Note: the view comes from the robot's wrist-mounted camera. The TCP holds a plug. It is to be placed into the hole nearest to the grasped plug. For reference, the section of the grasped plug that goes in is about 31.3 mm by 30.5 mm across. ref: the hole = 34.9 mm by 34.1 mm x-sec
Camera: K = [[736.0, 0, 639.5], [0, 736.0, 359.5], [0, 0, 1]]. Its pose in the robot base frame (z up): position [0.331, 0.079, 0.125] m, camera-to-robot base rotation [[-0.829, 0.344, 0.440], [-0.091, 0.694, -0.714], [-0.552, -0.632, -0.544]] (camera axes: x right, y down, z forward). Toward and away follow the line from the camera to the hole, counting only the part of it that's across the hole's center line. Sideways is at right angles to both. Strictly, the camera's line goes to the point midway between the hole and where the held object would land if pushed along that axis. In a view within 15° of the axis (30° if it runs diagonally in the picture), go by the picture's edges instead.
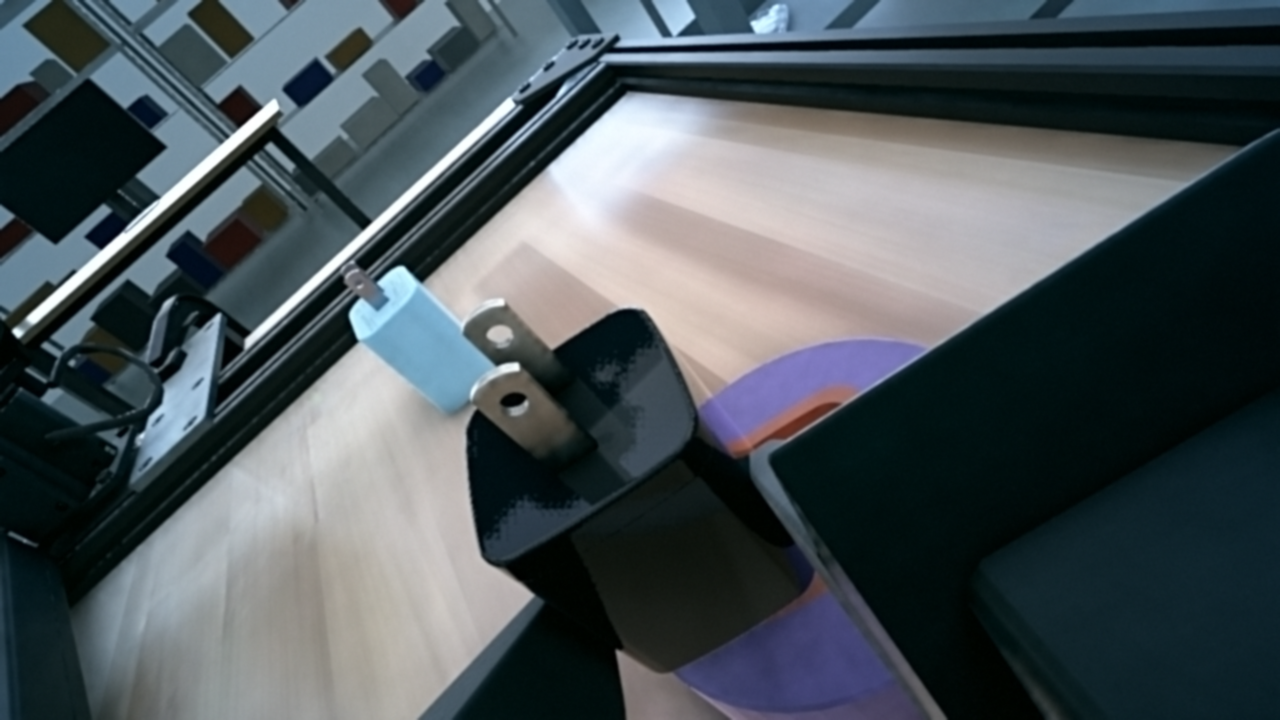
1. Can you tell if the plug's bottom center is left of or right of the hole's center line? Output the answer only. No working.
Left
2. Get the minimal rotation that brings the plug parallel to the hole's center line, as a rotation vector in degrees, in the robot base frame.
[5, 4, 0]
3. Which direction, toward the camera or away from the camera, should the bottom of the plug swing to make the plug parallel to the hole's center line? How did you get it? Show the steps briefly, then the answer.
If it were straight, the plug would be seen about 43° from end-on
It's seen about 37° from end-on
Its top leans 43 - 37 = 6° toward the camera, so its bottom points away from the camera
Answer: Toward
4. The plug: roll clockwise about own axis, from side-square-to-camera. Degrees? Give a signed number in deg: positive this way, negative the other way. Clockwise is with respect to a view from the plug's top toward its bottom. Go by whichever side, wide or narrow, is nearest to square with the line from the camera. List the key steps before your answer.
Across its bottom, its midline runs from (621, 604) to (789, 502)
Square to the camera, that would run from (635, 630) to (770, 480)
So it's rolled about 20° clockwise
Answer: +20
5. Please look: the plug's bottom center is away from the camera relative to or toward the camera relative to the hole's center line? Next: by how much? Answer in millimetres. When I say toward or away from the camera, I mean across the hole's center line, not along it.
Toward, 11.7 mm
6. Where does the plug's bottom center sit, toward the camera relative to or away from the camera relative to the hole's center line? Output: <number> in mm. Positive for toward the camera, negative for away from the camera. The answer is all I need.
+11.7
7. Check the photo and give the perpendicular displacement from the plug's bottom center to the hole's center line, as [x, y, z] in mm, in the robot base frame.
[-8.7, -20.0, 0.0]
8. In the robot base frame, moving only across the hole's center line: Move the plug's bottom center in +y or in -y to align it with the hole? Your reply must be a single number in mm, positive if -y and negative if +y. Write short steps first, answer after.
Move right ≈ 18.4 mm, along [-0.83, -0.56, 0.00]
Move away from the camera ≈ 11.7 mm, along [0.56, -0.83, 0.00]
y: 18.4 × -0.56 + 11.7 × -0.83 = -20.0 mm
Answer: +20.0
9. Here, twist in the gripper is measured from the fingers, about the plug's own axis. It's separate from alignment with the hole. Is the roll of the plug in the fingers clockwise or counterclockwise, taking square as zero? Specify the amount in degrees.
0°
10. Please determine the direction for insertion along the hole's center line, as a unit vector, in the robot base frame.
[0.00, 0.00, -1.00]
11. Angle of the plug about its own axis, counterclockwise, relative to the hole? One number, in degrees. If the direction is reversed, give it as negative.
+1
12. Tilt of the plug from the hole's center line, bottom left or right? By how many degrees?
0°
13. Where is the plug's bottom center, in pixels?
(703, 554)
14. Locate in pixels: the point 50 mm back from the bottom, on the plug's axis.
(506, 365)
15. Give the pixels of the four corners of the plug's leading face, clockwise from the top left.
(600, 530), (752, 435), (835, 584), (647, 693)
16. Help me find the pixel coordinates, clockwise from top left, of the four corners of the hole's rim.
(695, 482), (840, 389), (928, 510), (746, 618)
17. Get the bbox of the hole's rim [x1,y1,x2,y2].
[695, 389, 928, 618]
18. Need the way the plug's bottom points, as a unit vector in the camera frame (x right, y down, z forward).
[0.50, 0.59, 0.63]
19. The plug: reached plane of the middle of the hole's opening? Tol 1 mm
No
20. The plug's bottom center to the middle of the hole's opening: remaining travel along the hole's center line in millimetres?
17.8 mm
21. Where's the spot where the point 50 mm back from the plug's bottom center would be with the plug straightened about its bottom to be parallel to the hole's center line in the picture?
(492, 349)
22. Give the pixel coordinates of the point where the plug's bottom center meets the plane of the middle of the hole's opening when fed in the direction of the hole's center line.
(756, 605)
